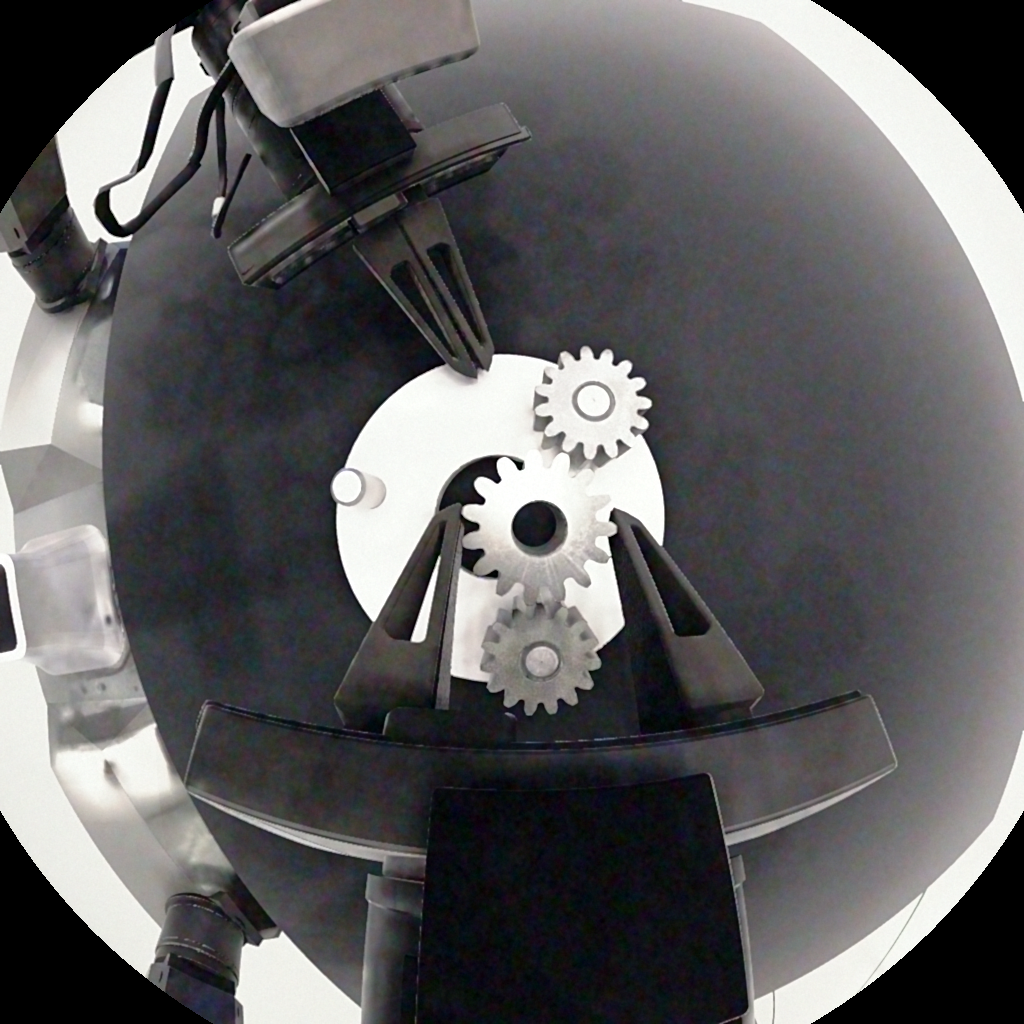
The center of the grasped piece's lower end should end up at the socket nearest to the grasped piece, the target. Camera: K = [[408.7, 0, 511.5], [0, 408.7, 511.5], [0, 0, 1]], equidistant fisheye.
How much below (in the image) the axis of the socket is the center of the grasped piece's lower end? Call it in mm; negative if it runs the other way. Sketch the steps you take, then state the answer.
Leading end at (533, 524), socket at (496, 517)
Gap along the axis ≈ 26.7 mm
Pushed straight in, it lands at (531, 524)
Its miss has a component of 7.7 px down in the image
Scale that way ≈ 2.54 px/mm
Offset = 7.7 / 2.54 = 3.0 mm
Final answer: 3.0

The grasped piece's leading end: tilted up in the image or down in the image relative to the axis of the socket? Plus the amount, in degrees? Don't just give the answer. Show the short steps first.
Leading end at (533, 524)
20 mm back along its center line: (537, 527)
If it were straight, that would be at (535, 523)
The difference has a component of 3.2 px down in the image
At about 3.57 px/mm, that's 3.2 / 3.57 = 0.9 mm
Its rear end leans asin(0.9 / 20) = 3° that way, so its leading end points up in the image
Final answer: up, 3 degrees

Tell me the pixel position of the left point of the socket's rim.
(433, 517)

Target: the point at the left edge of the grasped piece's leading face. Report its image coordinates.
(469, 524)

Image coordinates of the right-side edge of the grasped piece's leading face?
(596, 524)

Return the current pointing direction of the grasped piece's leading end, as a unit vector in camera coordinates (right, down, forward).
[-0.01, -0.01, 1.00]

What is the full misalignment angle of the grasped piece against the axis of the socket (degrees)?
3 degrees
